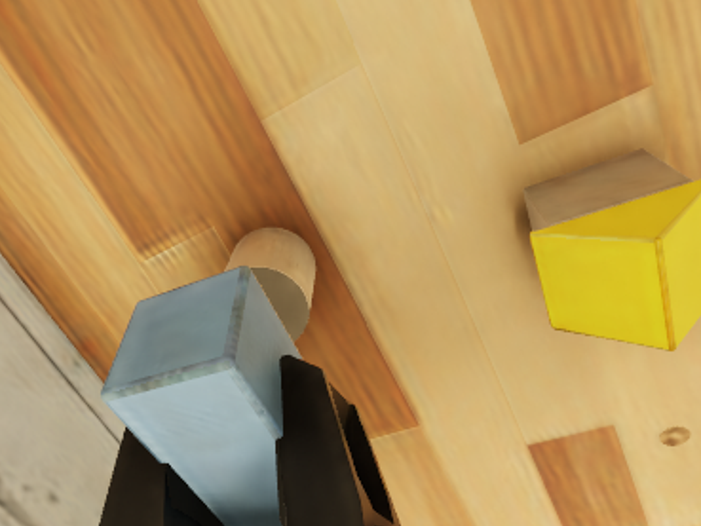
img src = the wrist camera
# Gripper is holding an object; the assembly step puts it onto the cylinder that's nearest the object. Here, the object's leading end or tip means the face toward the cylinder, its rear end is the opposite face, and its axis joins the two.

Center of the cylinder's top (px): (260, 310)
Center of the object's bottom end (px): (251, 375)
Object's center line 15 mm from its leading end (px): (244, 424)
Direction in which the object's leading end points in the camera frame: [0.14, -0.66, 0.74]
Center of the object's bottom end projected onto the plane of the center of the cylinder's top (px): (270, 305)
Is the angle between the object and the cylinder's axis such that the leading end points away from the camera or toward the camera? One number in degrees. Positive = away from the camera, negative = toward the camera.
-8
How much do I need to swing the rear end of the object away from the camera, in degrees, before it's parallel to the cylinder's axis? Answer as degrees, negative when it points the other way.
-8
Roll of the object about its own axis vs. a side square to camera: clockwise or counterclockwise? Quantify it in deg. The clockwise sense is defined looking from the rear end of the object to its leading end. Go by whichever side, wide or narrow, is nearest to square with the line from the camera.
32° counterclockwise
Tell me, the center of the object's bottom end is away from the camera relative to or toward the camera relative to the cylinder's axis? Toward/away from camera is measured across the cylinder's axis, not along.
Toward
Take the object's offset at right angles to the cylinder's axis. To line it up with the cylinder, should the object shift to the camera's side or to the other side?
the other side
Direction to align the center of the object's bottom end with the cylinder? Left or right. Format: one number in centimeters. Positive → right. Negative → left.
-0.23
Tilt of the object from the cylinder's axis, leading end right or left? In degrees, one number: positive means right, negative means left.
-5
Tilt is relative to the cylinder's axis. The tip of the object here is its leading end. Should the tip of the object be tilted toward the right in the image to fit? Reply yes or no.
yes
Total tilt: 10°
